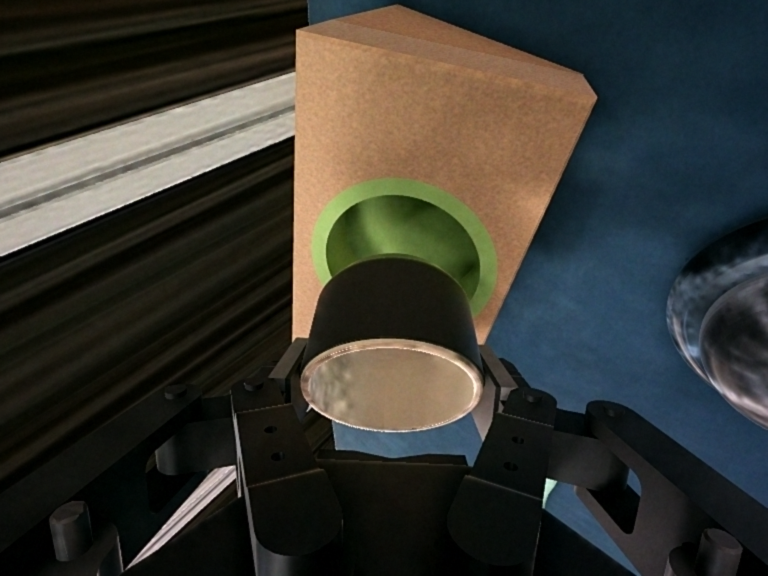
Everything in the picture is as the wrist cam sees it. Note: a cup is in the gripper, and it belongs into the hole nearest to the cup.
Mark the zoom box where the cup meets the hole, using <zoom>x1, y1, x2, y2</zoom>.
<zoom>240, 160, 580, 500</zoom>
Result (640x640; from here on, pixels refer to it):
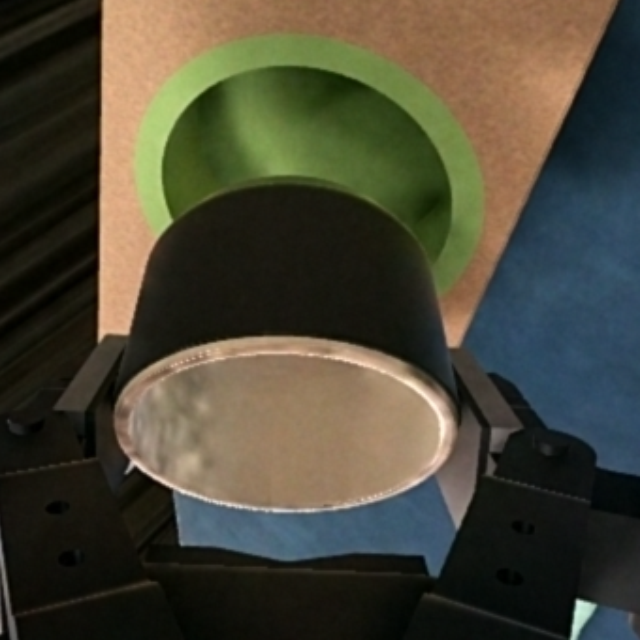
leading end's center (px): x=288, y=258
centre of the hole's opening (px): x=301, y=203
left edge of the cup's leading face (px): x=171, y=237
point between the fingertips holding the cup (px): x=284, y=390
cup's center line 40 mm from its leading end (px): x=284, y=433
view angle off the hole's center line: 36.7°
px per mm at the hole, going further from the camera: 3.9
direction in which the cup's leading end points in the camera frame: [0.03, -0.74, 0.67]
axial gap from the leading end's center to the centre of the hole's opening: 7.5 mm
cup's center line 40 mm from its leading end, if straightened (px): x=235, y=405
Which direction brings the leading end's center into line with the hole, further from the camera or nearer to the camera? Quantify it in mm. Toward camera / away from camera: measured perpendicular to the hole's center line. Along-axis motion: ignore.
nearer, 8.8 mm
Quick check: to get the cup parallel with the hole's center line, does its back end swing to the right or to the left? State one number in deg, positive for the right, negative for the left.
-13.8
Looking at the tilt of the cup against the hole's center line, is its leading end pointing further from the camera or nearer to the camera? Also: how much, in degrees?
nearer, 6.5°
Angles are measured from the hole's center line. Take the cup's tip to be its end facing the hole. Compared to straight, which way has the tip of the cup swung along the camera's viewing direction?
Toward the camera
